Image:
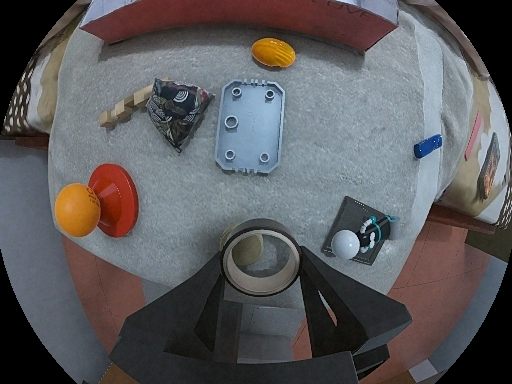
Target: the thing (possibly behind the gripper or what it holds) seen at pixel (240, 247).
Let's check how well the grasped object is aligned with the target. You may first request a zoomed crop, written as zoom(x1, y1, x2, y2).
zoom(180, 200, 320, 340)
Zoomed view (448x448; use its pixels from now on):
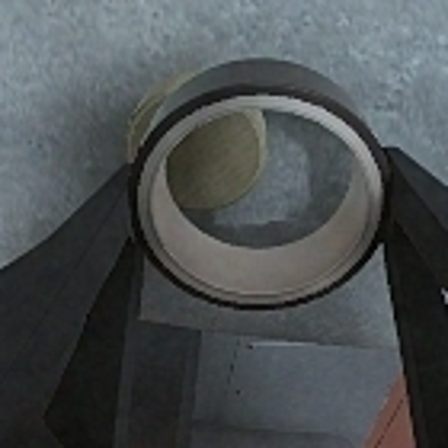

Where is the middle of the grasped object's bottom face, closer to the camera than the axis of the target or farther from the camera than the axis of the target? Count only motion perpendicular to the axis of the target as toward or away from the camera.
Closer

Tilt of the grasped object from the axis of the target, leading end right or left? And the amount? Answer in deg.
0°

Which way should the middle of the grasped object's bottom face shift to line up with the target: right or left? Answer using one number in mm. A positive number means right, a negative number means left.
-14.0

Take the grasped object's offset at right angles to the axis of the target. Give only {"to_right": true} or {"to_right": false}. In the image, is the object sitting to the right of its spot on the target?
{"to_right": true}
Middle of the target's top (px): [195, 153]
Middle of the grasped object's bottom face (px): [259, 170]
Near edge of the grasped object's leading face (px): [270, 57]
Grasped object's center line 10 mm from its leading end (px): [259, 192]
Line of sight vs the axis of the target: 26°
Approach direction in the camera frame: [0.01, -0.13, 0.99]
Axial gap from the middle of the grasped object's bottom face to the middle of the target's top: 9.5 mm
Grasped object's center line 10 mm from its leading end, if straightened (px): [260, 193]
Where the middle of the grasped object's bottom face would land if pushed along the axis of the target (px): [258, 150]
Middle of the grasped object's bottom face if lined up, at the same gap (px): [191, 172]
